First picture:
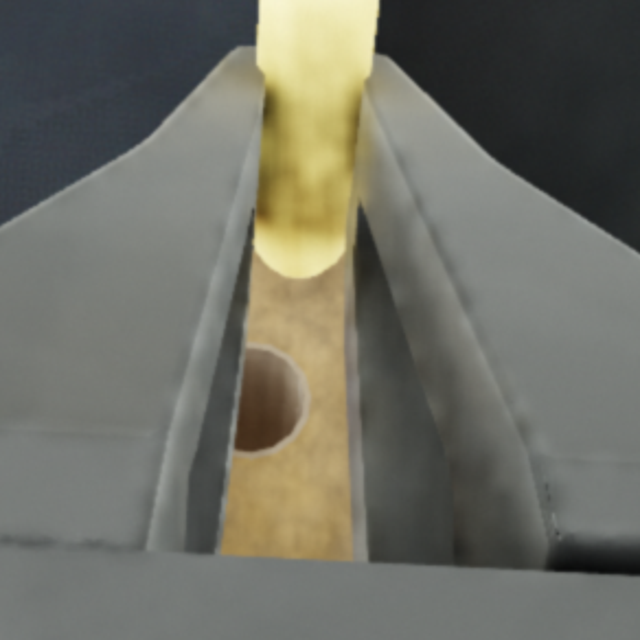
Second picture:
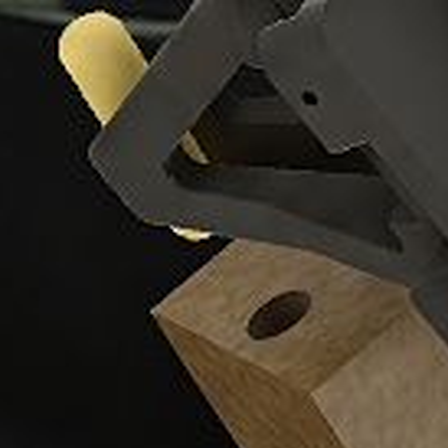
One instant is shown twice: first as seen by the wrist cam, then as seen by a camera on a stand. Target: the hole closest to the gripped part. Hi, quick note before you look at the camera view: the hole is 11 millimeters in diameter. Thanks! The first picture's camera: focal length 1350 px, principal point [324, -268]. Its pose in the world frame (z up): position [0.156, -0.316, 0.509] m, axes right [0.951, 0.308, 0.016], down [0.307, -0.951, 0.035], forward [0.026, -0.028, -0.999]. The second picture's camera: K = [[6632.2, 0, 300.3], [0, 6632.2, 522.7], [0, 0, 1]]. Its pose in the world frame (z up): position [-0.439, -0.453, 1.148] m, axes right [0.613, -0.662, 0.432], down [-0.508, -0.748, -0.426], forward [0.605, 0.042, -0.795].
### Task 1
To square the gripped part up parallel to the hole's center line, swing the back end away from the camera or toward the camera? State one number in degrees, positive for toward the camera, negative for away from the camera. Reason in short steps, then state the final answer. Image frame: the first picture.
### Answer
Leading end at [297, 252]
30 mm back along its center line: [316, 30]
If it were straight, that would be at [312, 31]
The difference has a component of 1.1 px away from the camera
At about 8.12 px/mm, that's 1.1 / 8.12 = 0.1 mm
Its back end leans asin(0.1 / 30) = 0° that way
Final answer: 0
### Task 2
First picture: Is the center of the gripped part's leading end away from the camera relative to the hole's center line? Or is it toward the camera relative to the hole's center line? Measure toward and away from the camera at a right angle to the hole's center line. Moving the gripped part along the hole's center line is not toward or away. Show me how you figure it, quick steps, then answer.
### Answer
The first picture: leading end at [297, 252], hole at [249, 398]
The second picture: leading end at [210, 227], hole at [278, 314]
Let g be the gap along the axis, d the offset away from the first picture's camera, and s the offset to the right in the first picture
s ≈ 4.1 mm
In the first picture it looks 13.2 mm out along the axis: 0.53 g + 0.85 d - 0.02 s = 13.2
In the second picture it looks 16.4 mm out along the axis: 0.88 g + 0.34 d + 0.33 s = 16.4
Solving: g = 14.6 mm, d = 6.5 mm
Final answer: away
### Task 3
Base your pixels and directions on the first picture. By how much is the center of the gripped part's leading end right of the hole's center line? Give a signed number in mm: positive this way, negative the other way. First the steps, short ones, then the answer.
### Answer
Leading end at [297, 252], hole at [249, 398]
Gap along the axis ≈ 14.6 mm
Pushed straight in, it lands at [291, 341]
Its miss has a component of 39.4 px right
Scale that way ≈ 9.68 px/mm
Offset = 39.4 / 9.68 = 4.1 mm
Final answer: 4.1
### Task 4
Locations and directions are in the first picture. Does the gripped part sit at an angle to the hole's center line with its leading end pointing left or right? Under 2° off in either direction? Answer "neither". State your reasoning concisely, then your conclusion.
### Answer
Leading end at [297, 252]
30 mm back along its center line: [316, 30]
If it were straight, that would be at [312, 31]
The difference has a component of 4.2 px right
At about 11.36 px/mm, that's 4.2 / 11.36 = 0.4 mm
Its back end leans asin(0.4 / 30) = 1° that way, so its leading end points left
Final answer: neither
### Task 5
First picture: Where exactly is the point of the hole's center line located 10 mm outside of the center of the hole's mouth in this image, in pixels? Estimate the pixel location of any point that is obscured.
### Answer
[251, 337]
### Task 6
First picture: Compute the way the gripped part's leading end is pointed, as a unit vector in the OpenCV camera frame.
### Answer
[-0.07, 0.85, 0.52]
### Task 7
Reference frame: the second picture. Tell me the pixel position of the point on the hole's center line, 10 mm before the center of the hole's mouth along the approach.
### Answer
[246, 264]
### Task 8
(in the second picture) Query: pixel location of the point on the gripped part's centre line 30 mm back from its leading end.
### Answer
[111, 73]
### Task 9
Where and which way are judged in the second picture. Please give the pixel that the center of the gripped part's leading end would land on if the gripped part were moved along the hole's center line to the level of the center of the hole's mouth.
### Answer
[257, 300]
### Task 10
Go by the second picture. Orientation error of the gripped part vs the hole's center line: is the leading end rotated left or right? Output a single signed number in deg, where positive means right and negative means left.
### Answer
0
